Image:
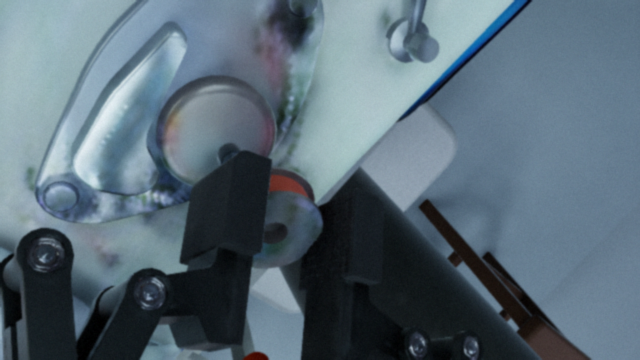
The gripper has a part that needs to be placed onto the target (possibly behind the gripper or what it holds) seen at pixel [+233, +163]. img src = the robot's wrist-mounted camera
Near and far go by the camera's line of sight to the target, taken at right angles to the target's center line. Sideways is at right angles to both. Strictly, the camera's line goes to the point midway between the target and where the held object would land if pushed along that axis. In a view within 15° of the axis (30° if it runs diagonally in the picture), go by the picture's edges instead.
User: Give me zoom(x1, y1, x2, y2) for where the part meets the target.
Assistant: zoom(190, 130, 360, 300)
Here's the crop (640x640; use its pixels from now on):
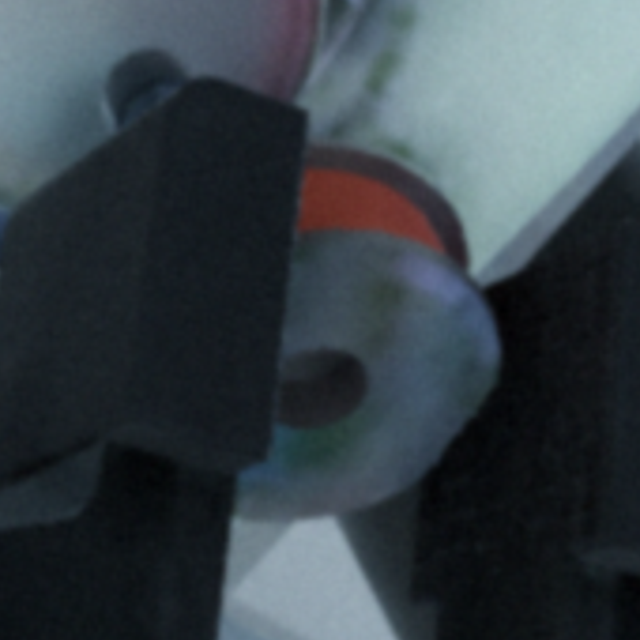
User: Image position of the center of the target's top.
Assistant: (164, 124)
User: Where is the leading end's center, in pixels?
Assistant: (284, 282)
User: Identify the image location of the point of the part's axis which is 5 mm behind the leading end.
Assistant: (298, 340)
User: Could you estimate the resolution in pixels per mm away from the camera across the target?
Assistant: 15.5
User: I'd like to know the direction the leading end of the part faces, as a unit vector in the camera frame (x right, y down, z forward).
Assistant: [-0.22, -0.63, 0.75]
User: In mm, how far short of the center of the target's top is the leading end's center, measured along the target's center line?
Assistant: 5.2 mm
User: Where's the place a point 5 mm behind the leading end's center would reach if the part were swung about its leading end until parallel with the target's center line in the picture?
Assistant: (309, 325)
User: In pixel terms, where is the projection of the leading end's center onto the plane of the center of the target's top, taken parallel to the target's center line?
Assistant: (260, 239)
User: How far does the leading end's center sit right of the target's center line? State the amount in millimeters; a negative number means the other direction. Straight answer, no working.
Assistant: 1.6
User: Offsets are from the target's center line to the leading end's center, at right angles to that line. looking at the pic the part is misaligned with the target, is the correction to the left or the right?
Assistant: to the left
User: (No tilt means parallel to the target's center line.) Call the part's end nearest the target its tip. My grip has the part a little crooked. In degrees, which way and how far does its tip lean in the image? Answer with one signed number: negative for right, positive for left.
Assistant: -11°
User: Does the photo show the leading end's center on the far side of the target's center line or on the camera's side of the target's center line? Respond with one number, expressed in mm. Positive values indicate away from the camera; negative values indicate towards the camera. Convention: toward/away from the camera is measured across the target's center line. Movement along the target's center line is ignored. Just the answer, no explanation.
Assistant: 9.9
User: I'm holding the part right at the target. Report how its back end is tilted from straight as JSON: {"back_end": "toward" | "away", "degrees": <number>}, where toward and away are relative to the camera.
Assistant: {"back_end": "away", "degrees": 8}
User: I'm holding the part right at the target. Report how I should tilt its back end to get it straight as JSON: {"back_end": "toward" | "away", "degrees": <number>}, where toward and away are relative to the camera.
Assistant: {"back_end": "toward", "degrees": 8}
